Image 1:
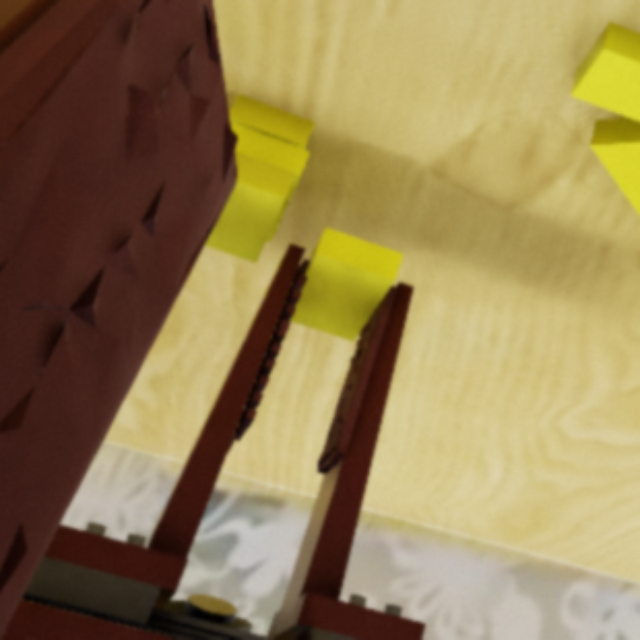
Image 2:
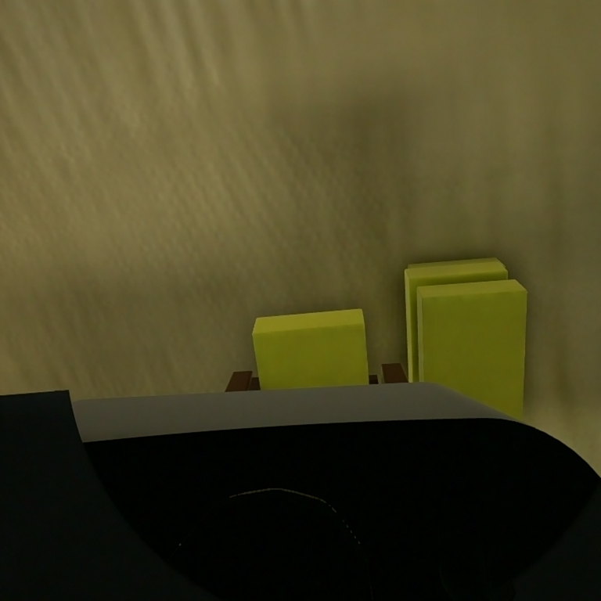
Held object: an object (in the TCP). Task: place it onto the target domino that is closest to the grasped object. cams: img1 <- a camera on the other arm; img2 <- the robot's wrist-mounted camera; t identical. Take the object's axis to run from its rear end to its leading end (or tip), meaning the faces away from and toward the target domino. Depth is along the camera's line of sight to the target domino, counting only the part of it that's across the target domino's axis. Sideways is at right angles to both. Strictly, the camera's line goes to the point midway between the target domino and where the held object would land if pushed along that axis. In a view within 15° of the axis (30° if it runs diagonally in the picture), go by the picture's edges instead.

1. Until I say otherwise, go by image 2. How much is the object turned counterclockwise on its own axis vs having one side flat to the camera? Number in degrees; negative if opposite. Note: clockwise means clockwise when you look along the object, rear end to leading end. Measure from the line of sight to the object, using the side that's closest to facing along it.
+6

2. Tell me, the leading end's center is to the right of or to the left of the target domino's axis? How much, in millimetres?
31.1 mm left

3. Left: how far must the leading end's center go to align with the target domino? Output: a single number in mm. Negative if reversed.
-31.1

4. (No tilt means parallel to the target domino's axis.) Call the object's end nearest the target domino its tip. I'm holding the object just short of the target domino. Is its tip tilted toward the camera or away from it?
Toward the camera.

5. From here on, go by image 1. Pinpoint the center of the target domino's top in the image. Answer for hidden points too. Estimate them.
(231, 219)

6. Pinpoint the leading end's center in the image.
(345, 274)

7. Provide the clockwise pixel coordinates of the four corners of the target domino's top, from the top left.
(202, 168), (287, 198), (256, 264), (182, 238)

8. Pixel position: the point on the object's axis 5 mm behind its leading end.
(339, 292)

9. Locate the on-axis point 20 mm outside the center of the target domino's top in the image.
(200, 291)

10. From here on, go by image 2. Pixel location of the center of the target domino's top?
(473, 397)

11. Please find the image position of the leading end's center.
(320, 415)

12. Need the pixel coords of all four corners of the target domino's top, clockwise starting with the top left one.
(420, 296), (528, 289), (521, 488), (425, 493)

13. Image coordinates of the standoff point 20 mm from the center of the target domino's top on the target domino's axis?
(501, 454)

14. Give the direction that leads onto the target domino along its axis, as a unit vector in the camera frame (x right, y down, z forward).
[0.04, -0.33, 0.94]

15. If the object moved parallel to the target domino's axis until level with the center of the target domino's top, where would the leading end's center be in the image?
(320, 405)

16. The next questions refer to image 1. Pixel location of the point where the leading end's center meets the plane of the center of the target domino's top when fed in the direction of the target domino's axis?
(350, 261)

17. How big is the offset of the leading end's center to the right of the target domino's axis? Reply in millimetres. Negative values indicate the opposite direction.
+31.6
